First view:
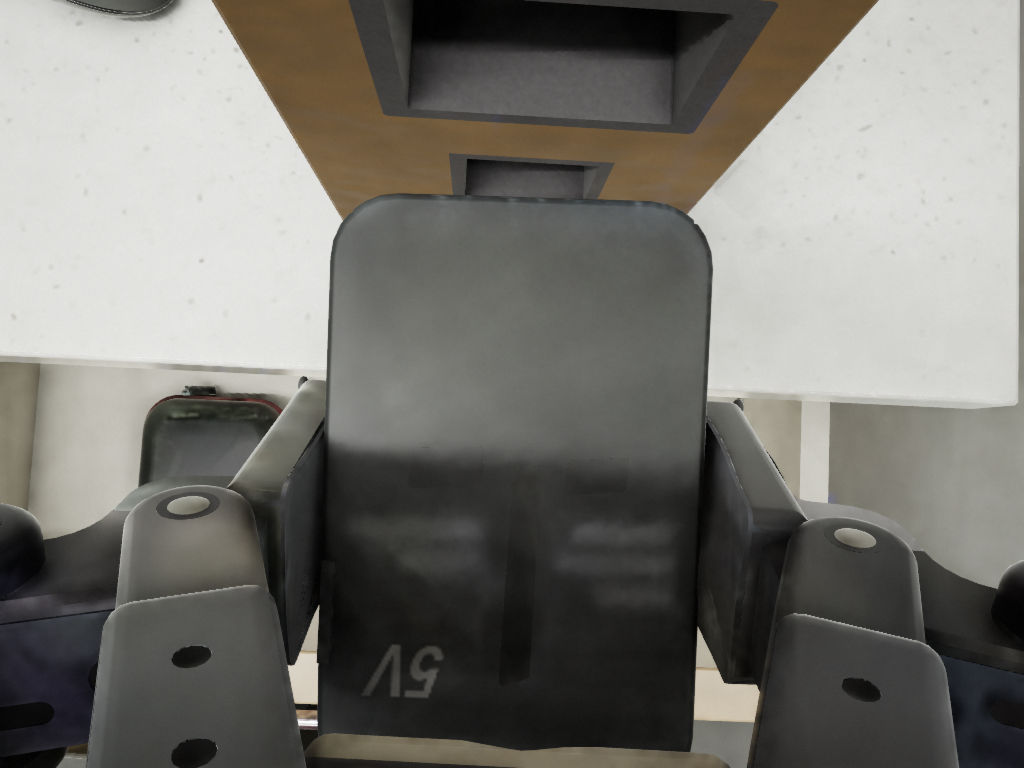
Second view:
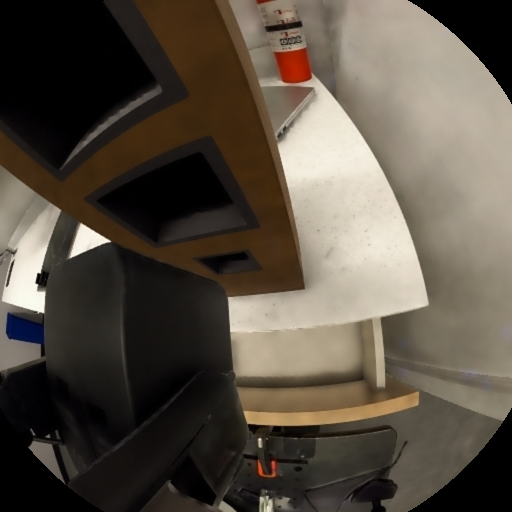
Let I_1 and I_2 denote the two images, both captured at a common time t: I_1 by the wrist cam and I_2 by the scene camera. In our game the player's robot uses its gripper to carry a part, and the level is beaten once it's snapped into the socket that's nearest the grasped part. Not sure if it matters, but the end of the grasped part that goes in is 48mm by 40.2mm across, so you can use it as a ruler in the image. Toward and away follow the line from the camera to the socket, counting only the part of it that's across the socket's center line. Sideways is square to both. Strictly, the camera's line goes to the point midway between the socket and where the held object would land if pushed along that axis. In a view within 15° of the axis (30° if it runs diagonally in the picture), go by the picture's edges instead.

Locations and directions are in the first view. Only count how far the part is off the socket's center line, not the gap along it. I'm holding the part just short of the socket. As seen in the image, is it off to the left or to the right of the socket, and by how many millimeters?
To the left, 2.7 mm
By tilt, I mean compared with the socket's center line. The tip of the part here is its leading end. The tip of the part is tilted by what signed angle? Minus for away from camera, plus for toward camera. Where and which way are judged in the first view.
+6°
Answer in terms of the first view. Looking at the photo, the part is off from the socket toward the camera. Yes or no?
Yes
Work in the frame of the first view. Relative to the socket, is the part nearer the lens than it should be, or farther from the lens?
Nearer
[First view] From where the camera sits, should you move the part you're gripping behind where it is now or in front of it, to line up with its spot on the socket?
Behind
